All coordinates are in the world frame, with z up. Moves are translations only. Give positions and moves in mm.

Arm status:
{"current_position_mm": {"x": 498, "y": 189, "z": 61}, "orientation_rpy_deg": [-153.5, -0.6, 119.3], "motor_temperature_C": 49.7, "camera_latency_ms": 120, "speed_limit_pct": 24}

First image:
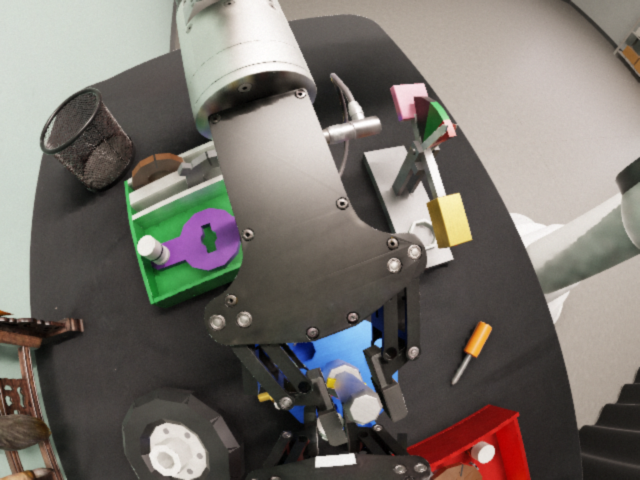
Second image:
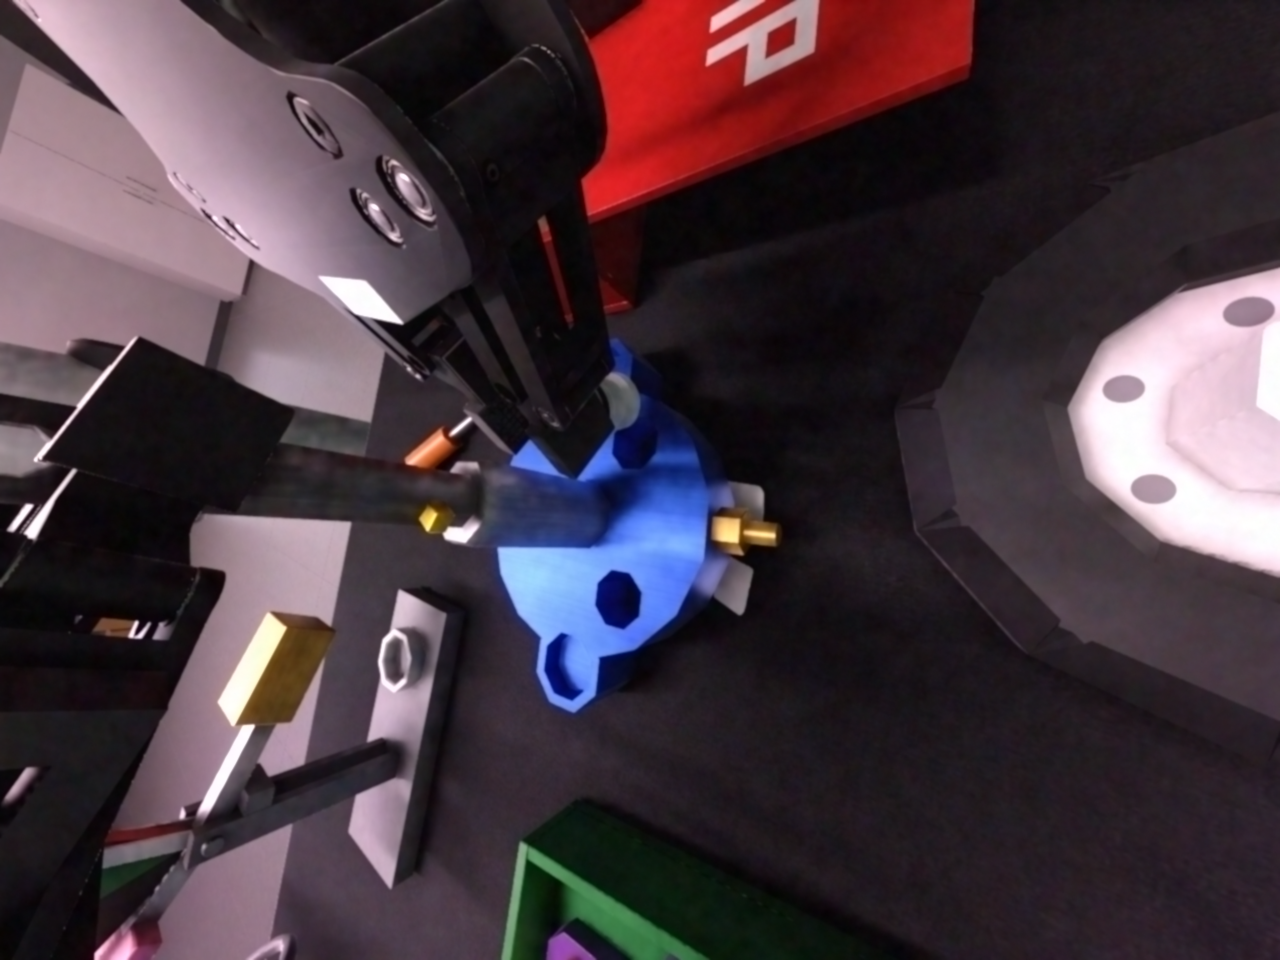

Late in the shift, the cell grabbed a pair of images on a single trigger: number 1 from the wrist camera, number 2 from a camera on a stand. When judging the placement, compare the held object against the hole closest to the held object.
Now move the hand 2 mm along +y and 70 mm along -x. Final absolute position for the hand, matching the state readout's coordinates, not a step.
{"x": 428, "y": 191, "z": 61}

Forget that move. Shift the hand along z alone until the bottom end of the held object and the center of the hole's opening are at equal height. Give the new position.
{"x": 498, "y": 189, "z": 48}
